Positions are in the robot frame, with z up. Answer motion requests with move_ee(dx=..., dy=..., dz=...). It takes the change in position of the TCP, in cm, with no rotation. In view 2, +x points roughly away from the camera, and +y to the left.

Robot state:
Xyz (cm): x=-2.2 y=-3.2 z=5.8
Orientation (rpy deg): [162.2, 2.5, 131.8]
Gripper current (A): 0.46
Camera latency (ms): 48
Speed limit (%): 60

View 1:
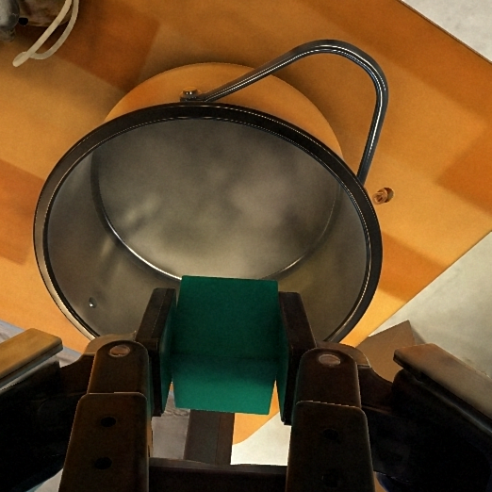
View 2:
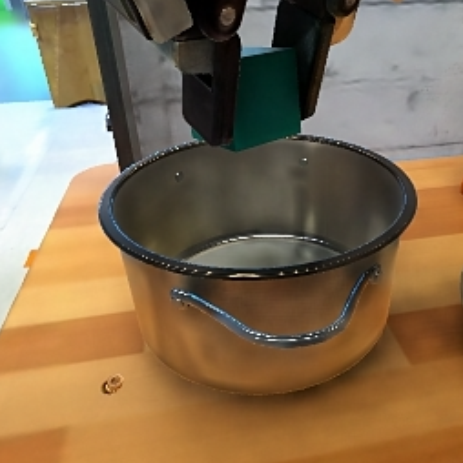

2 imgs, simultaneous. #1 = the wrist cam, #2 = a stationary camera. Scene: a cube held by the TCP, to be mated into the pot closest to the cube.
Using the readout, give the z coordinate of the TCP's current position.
5.8

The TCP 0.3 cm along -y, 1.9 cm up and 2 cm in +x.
move_ee(dx=2.0, dy=-0.3, dz=1.9)
